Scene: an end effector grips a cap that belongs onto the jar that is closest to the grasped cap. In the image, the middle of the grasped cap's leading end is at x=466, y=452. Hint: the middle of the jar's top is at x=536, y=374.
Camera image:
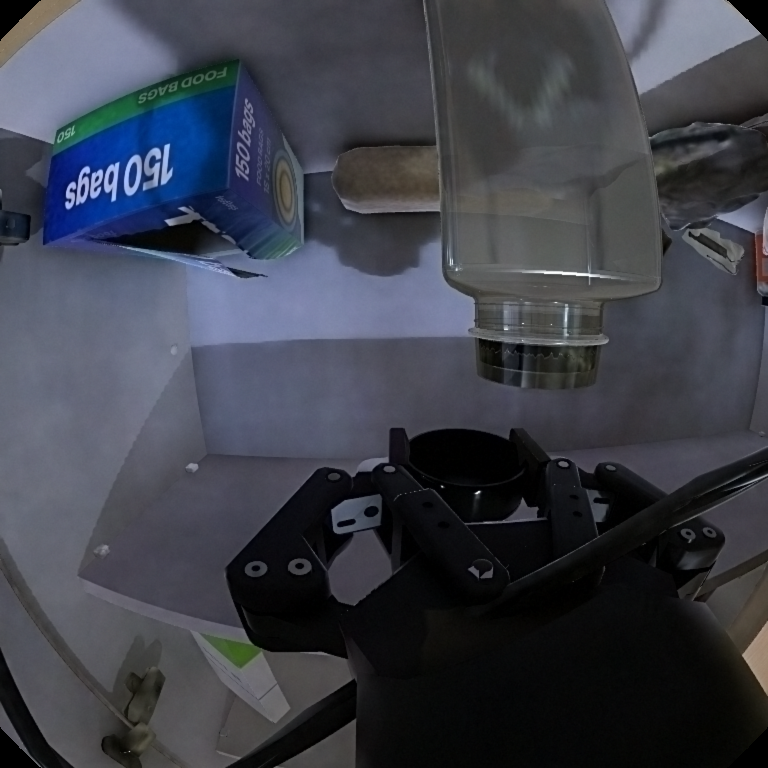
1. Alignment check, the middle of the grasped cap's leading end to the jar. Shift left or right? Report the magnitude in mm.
right, 27 mm
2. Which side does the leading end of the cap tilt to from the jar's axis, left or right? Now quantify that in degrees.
right, 3.2°
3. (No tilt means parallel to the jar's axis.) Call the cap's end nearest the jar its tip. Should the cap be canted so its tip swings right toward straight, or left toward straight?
Left
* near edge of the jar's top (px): x=542, y=390
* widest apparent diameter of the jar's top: 119 px
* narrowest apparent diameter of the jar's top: 25 px
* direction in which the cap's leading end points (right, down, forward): [0.02, -0.96, -0.28]
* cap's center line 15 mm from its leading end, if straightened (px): x=464, y=483
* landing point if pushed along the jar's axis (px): x=469, y=372
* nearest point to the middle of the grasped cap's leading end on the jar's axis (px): x=528, y=455
